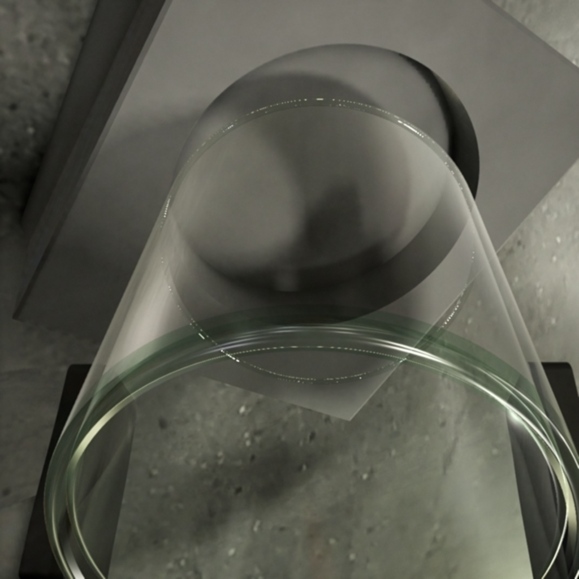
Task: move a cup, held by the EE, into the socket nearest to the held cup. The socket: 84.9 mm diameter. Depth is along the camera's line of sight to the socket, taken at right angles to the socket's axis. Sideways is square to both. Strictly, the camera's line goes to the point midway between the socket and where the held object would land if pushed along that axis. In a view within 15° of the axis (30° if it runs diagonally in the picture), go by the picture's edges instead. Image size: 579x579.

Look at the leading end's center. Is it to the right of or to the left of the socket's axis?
left
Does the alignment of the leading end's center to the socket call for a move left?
no
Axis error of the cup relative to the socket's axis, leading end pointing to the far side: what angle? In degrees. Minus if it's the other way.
12
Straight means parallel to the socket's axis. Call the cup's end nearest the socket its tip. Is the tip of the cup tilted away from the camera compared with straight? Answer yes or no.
yes
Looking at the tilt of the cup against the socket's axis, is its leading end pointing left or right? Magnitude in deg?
10° right
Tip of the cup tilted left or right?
Right
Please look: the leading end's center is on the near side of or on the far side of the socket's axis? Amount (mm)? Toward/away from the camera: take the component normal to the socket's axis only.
3.9 mm to the far side
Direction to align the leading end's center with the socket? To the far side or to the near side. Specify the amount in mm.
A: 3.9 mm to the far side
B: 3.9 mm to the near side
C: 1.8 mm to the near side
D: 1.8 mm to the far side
B
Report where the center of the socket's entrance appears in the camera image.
(328, 205)
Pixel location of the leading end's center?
(318, 255)
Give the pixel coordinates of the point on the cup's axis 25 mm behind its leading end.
(317, 307)
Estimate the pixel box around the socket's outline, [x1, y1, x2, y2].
[169, 43, 479, 326]
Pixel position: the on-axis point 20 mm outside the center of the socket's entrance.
(347, 245)
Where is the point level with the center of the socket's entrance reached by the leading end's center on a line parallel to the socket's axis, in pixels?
(307, 228)
